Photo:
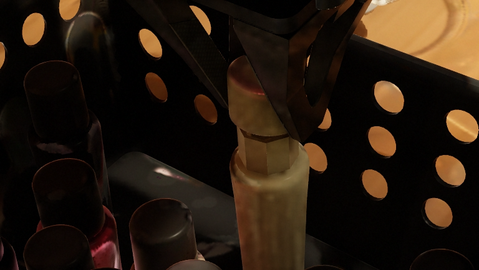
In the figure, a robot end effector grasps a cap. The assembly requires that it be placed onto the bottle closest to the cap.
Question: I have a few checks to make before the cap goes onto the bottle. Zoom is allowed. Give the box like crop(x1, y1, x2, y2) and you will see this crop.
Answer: crop(200, 50, 340, 190)
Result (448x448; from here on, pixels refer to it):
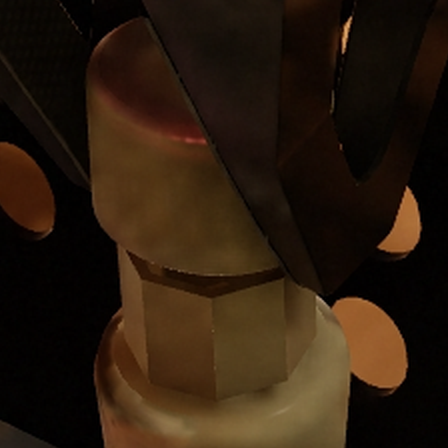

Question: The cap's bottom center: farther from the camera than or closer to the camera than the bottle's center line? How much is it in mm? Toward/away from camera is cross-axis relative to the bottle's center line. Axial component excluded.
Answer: closer, 0.2 mm

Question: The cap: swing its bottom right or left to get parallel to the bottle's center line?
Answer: right

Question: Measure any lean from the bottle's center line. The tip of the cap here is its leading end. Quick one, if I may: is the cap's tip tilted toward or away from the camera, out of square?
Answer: Toward
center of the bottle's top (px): (214, 232)
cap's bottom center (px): (215, 208)
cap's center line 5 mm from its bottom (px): (214, 173)
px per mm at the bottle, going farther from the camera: 5.7
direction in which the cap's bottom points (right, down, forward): [0.02, 0.78, 0.62]
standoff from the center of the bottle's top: 3.8 mm
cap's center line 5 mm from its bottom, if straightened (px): (213, 175)
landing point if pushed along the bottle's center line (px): (216, 233)
